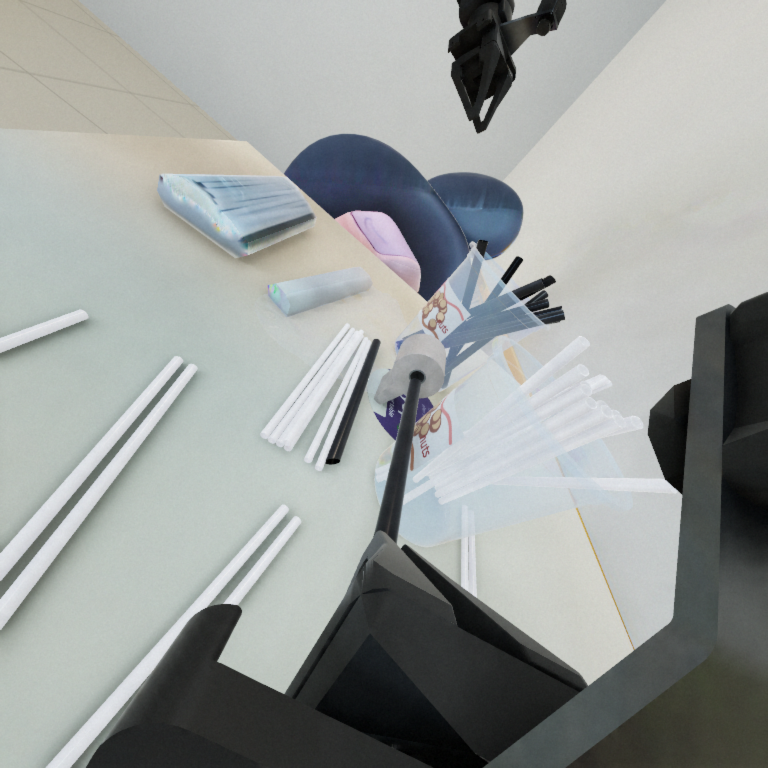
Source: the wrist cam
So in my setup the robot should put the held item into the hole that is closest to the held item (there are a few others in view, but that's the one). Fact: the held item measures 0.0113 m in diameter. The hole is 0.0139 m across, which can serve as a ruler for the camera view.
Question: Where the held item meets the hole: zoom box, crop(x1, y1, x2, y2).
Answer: crop(360, 350, 460, 450)
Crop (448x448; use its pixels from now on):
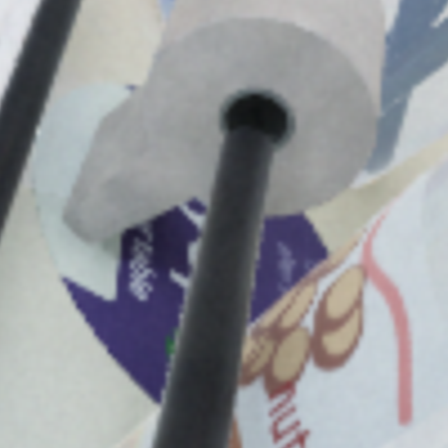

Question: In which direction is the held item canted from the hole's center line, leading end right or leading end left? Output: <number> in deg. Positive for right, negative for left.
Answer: -1

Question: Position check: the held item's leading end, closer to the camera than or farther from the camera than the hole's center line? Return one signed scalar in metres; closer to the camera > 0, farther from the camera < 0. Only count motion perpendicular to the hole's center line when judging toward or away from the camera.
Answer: 0.000

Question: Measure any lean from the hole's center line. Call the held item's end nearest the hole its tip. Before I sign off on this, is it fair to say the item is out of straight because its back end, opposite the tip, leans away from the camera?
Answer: No

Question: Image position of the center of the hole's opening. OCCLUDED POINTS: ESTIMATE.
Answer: (256, 121)

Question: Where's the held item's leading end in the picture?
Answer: (246, 150)

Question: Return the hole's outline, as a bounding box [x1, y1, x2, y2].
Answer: [225, 94, 288, 147]

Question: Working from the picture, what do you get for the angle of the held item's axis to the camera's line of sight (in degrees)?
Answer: 26°

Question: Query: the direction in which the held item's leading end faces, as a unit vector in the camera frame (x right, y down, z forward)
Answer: [0.17, -0.43, 0.88]

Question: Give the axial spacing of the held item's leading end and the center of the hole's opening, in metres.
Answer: 0.013 m

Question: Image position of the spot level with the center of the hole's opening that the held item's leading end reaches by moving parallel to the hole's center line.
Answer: (253, 120)

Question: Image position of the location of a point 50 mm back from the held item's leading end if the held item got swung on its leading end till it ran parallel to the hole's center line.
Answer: (213, 296)
